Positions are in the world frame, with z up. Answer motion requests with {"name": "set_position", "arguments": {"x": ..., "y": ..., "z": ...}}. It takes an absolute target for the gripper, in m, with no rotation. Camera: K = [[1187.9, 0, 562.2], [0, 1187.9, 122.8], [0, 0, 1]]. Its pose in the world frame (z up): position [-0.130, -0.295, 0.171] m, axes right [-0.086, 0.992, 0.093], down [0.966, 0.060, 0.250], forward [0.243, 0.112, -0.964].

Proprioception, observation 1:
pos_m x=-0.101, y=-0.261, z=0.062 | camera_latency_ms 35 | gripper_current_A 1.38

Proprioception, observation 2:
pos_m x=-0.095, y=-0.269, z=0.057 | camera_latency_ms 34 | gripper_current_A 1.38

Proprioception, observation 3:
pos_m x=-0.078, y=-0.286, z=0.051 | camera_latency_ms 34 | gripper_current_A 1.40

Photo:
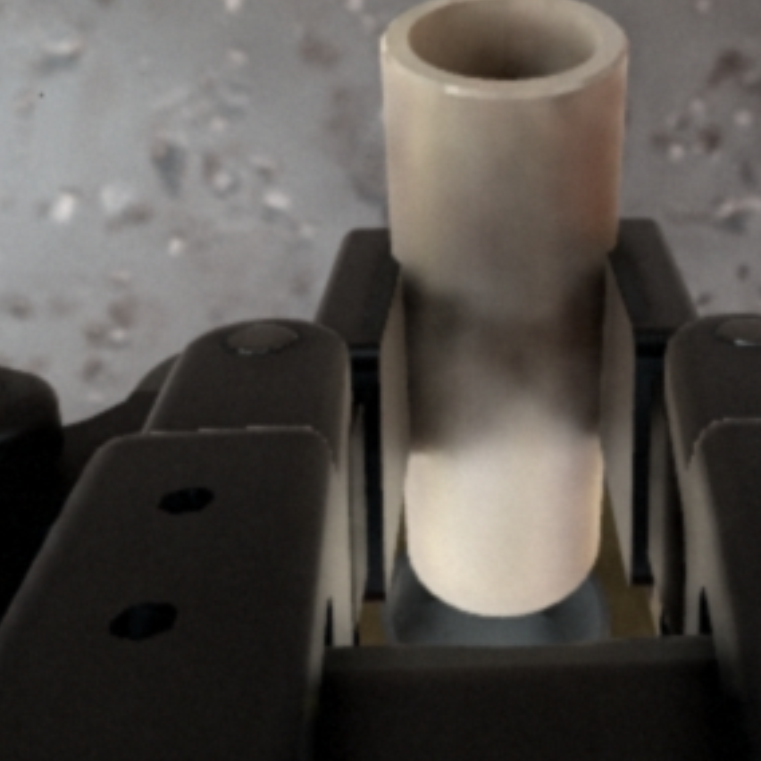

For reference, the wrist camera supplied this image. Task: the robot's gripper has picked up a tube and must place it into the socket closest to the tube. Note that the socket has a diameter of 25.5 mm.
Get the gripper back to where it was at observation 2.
{"name": "set_position", "arguments": {"x": -0.095, "y": -0.269, "z": 0.057}}
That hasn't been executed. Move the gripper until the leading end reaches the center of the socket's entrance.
{"name": "set_position", "arguments": {"x": -0.066, "y": -0.286, "z": 0.048}}
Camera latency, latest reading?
34 ms
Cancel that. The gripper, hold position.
{"name": "set_position", "arguments": {"x": -0.078, "y": -0.286, "z": 0.051}}
